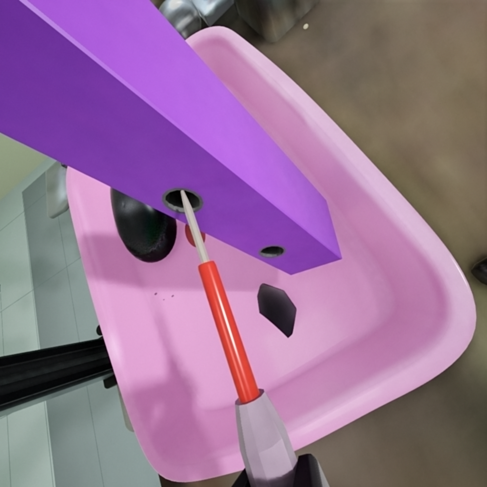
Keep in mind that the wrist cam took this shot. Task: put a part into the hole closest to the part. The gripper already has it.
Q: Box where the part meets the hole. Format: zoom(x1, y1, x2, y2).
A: zoom(100, 110, 270, 280)
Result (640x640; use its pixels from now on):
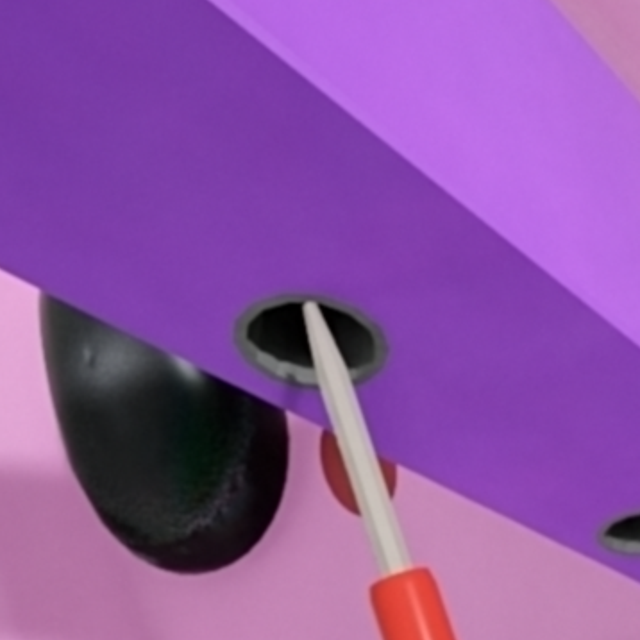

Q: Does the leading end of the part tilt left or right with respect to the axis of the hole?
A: Left

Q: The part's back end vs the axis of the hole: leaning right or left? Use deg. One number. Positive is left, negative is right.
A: -21

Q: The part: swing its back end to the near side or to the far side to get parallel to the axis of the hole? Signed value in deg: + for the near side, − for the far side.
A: 8

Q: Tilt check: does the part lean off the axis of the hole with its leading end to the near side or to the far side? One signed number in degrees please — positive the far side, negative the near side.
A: -8

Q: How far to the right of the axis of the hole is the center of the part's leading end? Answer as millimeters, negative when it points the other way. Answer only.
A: -1

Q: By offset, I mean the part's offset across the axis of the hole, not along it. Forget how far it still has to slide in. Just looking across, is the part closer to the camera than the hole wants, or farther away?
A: closer

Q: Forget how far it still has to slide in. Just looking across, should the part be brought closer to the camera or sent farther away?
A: farther away

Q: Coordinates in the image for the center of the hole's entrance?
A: (312, 345)

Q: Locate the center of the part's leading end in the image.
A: (309, 305)

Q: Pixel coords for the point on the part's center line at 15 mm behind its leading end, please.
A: (369, 487)

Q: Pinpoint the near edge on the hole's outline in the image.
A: (316, 302)

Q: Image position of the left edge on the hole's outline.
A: (245, 335)

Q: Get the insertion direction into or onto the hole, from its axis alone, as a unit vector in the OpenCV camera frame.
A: [-0.04, -0.87, 0.49]

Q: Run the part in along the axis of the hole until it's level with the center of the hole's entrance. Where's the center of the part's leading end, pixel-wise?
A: (310, 294)

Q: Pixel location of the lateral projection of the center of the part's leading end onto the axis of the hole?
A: (311, 356)
